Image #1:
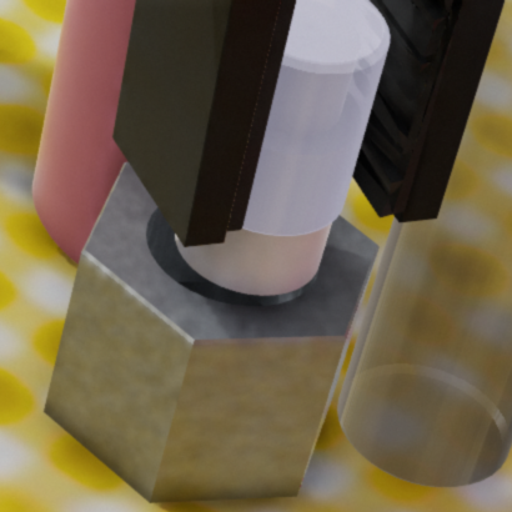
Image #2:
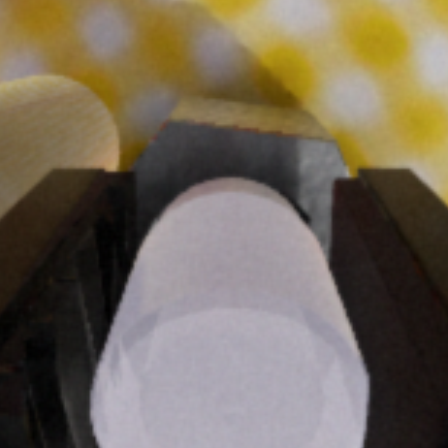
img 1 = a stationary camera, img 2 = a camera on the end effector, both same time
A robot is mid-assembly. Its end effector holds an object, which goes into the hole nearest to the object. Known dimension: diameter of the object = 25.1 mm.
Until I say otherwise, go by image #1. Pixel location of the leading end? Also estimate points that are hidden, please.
(247, 245)
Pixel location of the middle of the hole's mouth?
(233, 247)
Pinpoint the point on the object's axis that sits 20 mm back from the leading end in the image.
(275, 146)
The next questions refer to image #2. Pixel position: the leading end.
(230, 255)
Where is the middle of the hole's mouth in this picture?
(233, 268)
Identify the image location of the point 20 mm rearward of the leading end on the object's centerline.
(231, 309)
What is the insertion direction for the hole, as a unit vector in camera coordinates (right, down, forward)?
[-0.01, -0.25, 0.97]
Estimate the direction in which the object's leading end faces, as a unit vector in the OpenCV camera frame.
[-0.01, -0.24, 0.97]
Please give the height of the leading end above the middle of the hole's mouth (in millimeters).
3
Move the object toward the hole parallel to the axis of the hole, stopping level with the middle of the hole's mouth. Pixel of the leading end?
(230, 248)
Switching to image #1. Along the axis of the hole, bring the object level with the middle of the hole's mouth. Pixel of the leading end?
(243, 260)
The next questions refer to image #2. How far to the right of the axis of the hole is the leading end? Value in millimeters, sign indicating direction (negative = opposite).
0
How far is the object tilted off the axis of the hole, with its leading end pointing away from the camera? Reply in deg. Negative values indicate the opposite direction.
0
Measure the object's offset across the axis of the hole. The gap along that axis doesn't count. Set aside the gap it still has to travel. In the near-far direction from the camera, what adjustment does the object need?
Move it farther from the camera.
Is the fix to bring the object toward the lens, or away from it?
Away from the lens, 3 mm.
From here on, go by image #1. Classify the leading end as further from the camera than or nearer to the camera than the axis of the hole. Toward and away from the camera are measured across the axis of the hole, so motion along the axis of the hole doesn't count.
Nearer
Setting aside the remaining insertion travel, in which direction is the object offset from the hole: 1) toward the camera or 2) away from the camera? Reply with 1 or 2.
1
